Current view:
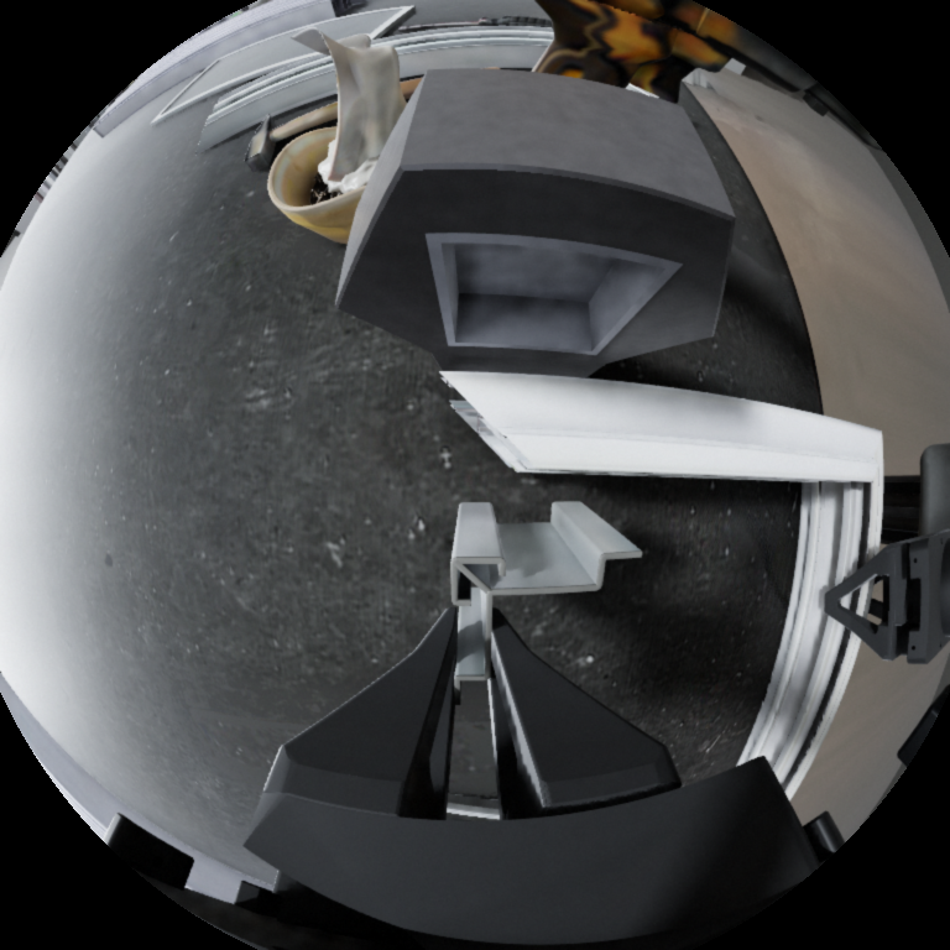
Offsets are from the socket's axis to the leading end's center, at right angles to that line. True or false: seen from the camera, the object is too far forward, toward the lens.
False
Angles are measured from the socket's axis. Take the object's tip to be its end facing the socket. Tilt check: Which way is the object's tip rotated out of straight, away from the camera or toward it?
The tip is rotated 10° toward the camera.
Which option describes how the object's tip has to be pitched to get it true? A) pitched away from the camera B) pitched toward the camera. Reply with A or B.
A
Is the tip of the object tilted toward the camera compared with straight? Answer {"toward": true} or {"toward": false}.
{"toward": true}
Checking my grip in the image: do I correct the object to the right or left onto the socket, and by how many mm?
Right, 0.7 mm
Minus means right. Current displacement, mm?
0.7 mm
